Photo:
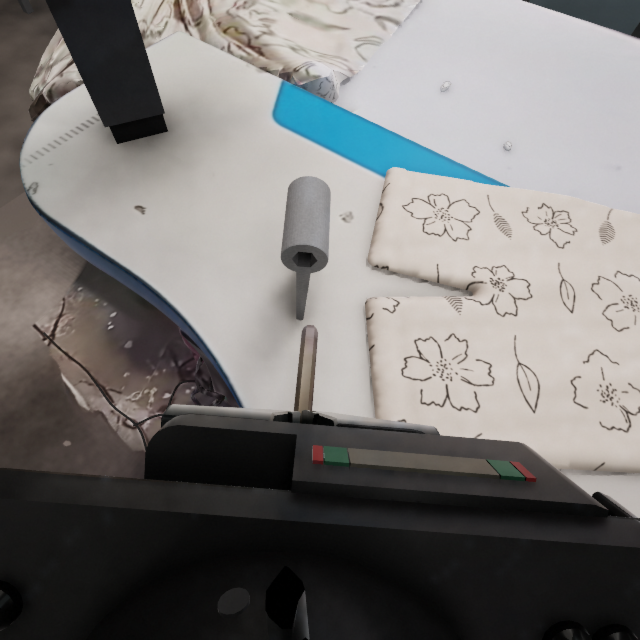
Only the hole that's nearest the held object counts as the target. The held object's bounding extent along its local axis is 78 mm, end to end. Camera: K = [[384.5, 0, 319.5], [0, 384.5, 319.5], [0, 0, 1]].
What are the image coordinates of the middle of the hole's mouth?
[304, 259]
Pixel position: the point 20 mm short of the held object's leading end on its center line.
[306, 372]
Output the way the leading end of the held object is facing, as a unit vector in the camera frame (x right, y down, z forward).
[0.07, -0.87, 0.49]
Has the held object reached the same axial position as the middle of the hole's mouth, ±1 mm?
No
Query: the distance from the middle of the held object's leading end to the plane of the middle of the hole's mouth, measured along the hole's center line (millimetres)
33
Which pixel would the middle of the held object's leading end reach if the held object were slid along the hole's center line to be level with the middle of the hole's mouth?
[314, 263]
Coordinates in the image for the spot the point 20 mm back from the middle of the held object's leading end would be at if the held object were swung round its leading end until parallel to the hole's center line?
[307, 373]
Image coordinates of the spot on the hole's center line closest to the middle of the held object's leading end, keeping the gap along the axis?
[299, 324]
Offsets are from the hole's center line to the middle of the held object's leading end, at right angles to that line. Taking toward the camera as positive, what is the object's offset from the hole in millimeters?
-2 mm
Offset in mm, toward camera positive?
-2 mm
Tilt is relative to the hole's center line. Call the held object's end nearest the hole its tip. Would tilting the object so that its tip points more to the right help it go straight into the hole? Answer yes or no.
no
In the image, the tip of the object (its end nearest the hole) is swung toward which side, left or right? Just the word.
right
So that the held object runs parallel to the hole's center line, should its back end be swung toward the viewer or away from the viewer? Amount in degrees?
0.9 degrees away
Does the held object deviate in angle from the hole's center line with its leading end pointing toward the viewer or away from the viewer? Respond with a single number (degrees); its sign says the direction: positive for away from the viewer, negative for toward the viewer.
0.9
